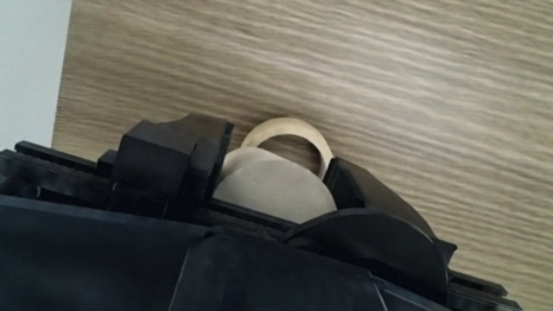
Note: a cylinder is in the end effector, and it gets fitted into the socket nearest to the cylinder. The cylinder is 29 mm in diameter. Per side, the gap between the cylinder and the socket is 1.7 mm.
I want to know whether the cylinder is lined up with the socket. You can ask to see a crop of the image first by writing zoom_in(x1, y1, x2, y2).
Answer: zoom_in(110, 51, 370, 311)
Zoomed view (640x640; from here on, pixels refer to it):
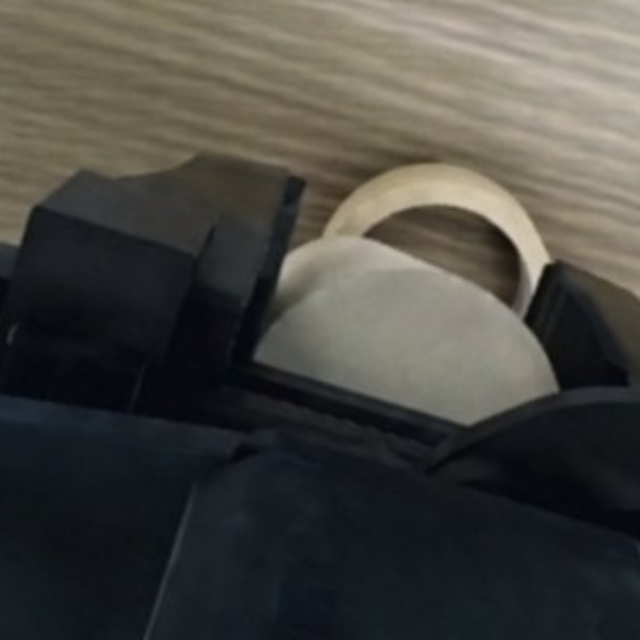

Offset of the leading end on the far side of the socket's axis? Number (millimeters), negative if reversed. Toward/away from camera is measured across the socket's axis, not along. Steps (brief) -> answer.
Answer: Leading end at (343, 324), socket at (434, 299)
Gap along the axis ≈ 6.7 mm
Pushed straight in, it lands at (344, 311)
Its miss has a component of 5.2 px further from the camera
Scale that way ≈ 5.64 px/mm
Offset = 5.2 / 5.64 = 0.9 mm
Answer: +0.9

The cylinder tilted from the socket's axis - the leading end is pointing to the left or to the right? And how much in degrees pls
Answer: Left, 5°

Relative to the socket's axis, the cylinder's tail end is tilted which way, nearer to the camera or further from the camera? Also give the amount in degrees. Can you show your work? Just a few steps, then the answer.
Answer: Leading end at (343, 324)
50 mm back along its center line: (365, 368)
If it were straight, that would be at (337, 464)
The difference has a component of 88.1 px nearer to the camera
At about 7.68 px/mm, that's 88.1 / 7.68 = 11.5 mm
Its tail end leans asin(11.5 / 50) = 13° that way, so its leading end points further from the camera
Answer: Nearer, 13°
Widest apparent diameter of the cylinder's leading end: 179 px
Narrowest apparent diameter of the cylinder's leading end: 176 px
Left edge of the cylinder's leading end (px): (253, 331)
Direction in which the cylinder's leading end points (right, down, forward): [-0.11, -0.05, 0.99]
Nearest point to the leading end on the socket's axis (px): (436, 312)
